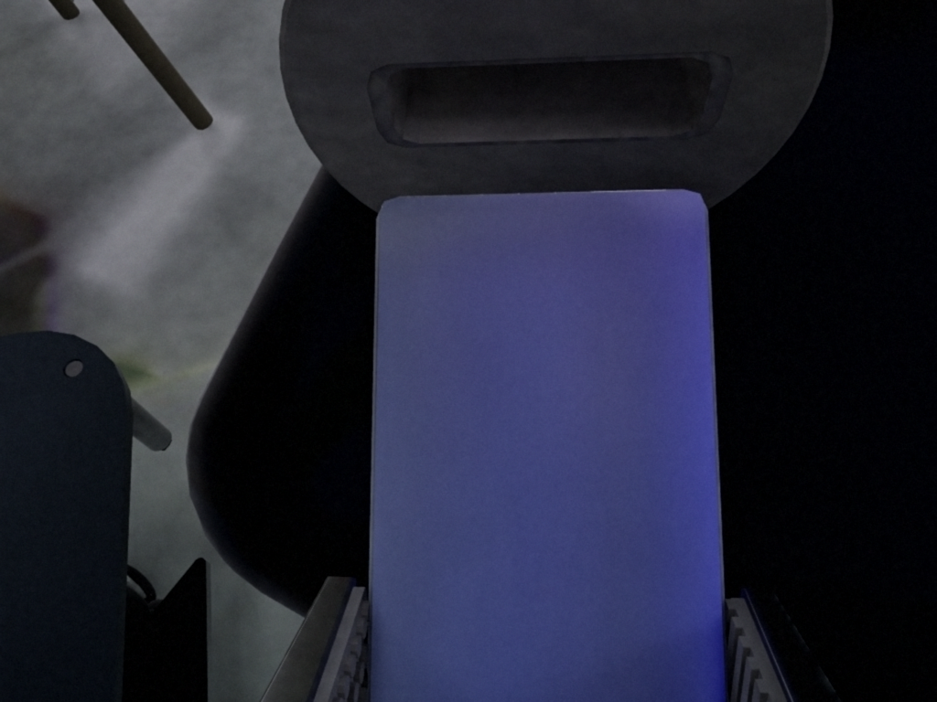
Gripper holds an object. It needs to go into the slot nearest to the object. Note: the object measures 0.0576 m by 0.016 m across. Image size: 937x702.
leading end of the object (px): [538, 200]
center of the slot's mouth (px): [545, 103]
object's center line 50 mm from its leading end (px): [541, 481]
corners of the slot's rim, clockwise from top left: [381, 69], [718, 56], [696, 135], [397, 144]
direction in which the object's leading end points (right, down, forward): [0.00, -0.99, 0.13]
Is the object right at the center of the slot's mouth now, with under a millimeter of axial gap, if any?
no
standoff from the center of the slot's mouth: 21.9 mm
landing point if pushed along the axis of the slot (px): [537, 113]
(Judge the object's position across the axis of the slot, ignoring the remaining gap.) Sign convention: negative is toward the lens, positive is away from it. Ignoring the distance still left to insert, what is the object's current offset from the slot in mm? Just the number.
2.3
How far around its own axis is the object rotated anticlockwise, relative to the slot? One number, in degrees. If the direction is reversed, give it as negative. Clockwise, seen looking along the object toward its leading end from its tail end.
0
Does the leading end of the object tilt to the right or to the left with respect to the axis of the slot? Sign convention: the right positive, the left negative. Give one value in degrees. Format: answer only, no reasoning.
1
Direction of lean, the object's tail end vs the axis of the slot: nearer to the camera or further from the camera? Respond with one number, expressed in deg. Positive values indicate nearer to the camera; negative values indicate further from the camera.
-21
